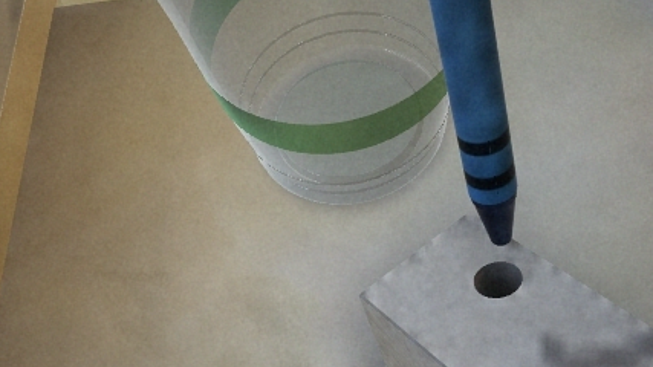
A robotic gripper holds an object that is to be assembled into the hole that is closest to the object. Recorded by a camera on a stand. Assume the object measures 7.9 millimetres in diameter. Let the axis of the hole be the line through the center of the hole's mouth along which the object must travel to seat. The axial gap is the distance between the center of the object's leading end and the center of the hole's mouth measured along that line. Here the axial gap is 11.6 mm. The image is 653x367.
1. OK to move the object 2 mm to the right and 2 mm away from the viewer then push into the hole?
Not yet. That move goes the wrong way. Move the object 2 mm to the left and 2 mm away from the viewer. Then push it straight in.
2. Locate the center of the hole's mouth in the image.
(497, 279)
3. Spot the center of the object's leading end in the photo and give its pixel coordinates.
(501, 239)
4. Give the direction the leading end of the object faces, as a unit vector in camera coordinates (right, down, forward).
[0.30, 0.67, 0.68]
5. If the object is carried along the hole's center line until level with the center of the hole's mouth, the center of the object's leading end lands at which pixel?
(510, 283)
